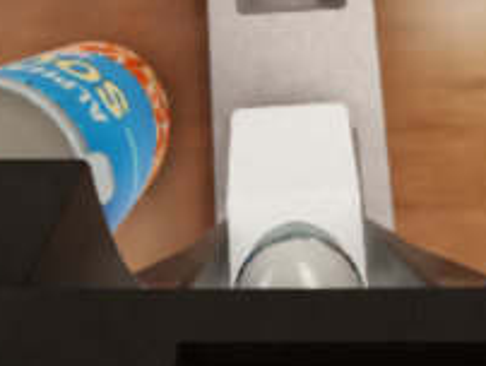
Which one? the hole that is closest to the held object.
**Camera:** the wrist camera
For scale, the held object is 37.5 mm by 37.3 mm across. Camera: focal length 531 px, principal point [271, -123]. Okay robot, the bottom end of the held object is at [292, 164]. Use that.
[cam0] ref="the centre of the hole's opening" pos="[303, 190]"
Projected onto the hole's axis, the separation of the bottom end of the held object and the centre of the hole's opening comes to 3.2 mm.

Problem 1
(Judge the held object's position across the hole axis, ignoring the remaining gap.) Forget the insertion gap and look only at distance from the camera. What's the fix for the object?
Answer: Move it away from the camera.
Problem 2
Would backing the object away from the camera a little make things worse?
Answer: No
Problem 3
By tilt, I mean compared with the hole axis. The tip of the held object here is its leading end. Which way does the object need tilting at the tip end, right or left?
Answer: Right
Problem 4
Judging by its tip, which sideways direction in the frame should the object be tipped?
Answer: Right
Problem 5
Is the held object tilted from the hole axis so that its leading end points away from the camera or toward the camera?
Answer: Toward
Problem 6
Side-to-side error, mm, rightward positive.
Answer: -4 mm
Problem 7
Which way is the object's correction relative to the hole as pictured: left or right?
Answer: Right
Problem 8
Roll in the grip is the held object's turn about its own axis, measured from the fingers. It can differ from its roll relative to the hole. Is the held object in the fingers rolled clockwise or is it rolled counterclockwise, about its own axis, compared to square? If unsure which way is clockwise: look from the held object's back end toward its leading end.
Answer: Counterclockwise
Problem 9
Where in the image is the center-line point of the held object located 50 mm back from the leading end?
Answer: [297, 257]
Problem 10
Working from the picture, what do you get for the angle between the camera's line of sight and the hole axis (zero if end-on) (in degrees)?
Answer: 20°
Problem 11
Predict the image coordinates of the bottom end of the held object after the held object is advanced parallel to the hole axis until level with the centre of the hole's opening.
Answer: [292, 160]
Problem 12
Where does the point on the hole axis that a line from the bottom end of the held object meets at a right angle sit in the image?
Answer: [303, 194]
